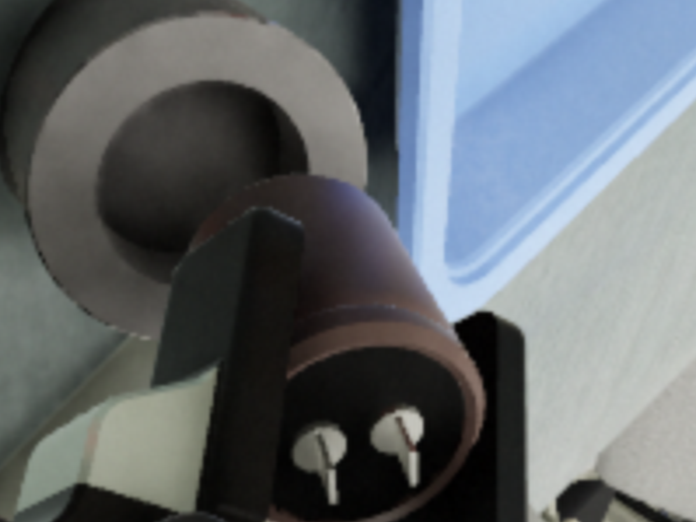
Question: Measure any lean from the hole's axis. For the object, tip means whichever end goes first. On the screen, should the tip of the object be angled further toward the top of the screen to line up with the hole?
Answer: No

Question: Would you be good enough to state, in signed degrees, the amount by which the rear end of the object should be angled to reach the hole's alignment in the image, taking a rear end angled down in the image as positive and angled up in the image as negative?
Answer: -8°

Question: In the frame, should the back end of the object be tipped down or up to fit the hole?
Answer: up

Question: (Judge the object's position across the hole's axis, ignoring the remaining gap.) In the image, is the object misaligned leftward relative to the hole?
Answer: No

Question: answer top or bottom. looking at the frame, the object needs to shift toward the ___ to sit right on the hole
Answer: top

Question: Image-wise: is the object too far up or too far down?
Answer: Too far down

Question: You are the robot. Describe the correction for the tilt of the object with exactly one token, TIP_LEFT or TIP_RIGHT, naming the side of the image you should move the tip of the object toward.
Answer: TIP_LEFT

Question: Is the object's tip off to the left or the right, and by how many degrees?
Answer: The right, 7°

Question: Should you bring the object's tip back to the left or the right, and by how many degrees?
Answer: The left, 7°
